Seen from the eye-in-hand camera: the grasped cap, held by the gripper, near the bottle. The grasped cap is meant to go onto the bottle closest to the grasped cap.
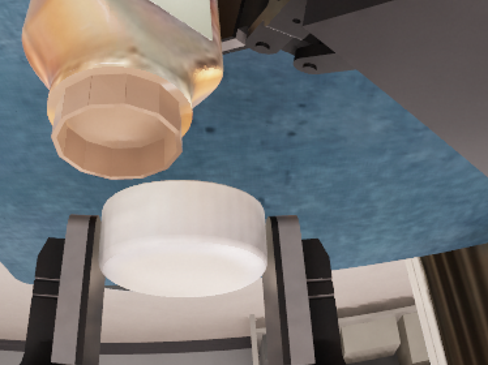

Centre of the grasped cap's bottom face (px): (182, 217)
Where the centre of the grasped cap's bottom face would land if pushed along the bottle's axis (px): (181, 152)
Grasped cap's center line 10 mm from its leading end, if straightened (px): (183, 253)
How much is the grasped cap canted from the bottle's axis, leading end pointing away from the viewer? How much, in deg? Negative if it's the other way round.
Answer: -2
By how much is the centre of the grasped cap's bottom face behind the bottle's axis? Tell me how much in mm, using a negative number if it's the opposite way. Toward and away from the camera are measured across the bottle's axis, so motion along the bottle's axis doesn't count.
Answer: 2
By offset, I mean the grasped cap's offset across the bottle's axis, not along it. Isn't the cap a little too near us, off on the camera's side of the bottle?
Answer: No
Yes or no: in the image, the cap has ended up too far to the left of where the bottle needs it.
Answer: No
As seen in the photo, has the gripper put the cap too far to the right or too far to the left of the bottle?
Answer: It has put it too far to the right.
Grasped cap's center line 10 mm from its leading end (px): (182, 253)
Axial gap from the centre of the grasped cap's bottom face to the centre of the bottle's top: 20 mm
